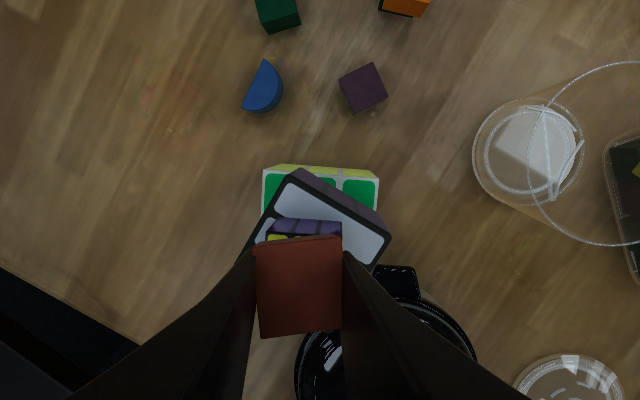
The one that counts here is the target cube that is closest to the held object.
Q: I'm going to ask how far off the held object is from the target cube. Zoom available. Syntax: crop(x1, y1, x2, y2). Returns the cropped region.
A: crop(170, 170, 360, 360)
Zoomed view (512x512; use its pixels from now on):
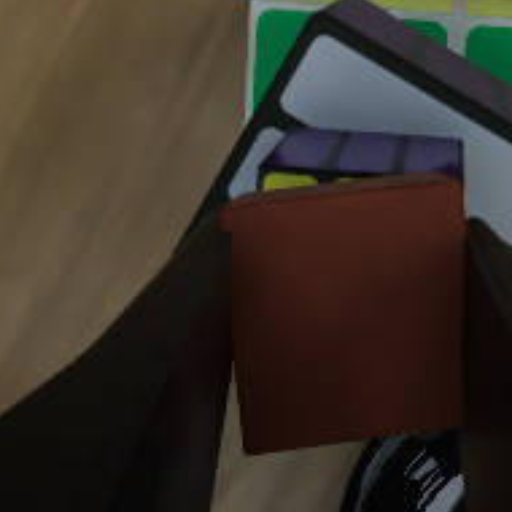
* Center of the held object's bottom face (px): [348, 280]
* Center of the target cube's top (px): [354, 273]
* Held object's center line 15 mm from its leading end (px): [351, 299]
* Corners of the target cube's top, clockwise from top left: [256, 164], [465, 180], [450, 379], [248, 362]
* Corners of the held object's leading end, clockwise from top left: [238, 193], [435, 169], [457, 366], [259, 393]
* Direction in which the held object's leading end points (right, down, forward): [-0.08, 0.06, 1.00]
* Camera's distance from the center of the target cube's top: 14.0 cm
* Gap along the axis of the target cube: 9.2 mm
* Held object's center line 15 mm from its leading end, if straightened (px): [333, 325]
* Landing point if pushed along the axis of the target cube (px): [355, 257]

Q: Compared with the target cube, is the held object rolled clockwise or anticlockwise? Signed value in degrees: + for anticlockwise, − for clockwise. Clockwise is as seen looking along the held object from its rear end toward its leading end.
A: 10

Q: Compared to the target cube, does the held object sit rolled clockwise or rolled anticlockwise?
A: Anticlockwise

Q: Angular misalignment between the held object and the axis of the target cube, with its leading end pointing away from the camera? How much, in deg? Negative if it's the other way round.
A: 13

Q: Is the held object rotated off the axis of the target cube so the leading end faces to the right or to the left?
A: Left

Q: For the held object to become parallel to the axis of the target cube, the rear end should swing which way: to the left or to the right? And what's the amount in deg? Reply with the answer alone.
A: Left, 4 degrees

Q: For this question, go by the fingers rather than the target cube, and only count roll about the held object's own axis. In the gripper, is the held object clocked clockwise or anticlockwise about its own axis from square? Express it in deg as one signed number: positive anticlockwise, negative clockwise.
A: 8

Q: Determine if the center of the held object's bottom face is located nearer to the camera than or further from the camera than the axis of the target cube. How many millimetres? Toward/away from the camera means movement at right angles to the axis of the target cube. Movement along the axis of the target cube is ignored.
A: Nearer, 2.3 mm

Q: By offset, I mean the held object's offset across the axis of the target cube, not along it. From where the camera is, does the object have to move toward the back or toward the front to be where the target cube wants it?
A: back
